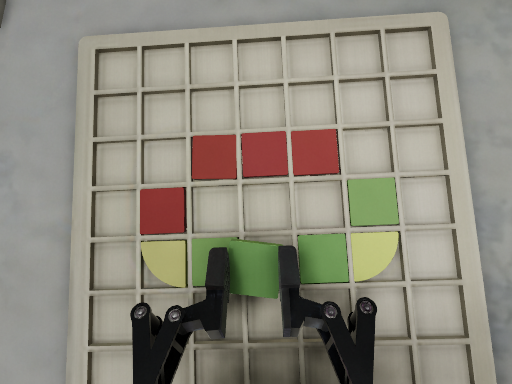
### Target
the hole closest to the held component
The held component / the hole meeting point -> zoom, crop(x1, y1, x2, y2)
crop(200, 230, 320, 350)
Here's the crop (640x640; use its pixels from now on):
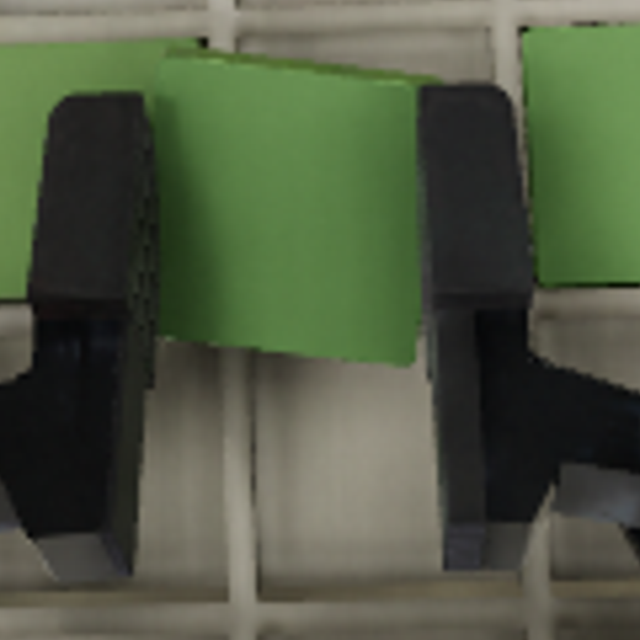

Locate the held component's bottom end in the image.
(289, 198)

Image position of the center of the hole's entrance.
(369, 162)

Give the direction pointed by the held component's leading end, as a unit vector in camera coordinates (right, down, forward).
[0.03, -0.09, 1.00]

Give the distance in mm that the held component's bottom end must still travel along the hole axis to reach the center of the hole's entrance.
Can't tell exactly from nearly end-on: probably 8 to 25 mm. A look from the side would help.

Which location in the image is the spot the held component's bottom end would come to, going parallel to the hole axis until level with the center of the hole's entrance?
(298, 170)

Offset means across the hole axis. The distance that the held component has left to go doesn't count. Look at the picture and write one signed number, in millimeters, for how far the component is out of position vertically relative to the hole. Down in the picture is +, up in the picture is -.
+0.9 mm

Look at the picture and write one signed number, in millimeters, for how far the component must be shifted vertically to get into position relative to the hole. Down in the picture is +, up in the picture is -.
-0.9 mm

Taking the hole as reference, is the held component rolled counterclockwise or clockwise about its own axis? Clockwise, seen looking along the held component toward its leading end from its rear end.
Clockwise

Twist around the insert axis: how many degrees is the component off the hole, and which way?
9°, clockwise

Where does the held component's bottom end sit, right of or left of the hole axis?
Left

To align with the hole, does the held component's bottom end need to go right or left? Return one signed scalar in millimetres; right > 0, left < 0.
7.3

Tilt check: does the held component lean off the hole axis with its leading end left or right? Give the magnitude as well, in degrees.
Hard to tell from this view: somewhere between 13° left and 21° right. I'd look again from closer, or from another side.

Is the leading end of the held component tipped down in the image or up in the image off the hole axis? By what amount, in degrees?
Hard to tell from this view: probably between 30° up and 4° down. A closer look or another angle would help.

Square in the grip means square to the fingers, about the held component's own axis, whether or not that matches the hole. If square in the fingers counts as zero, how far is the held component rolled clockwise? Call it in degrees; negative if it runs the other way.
9
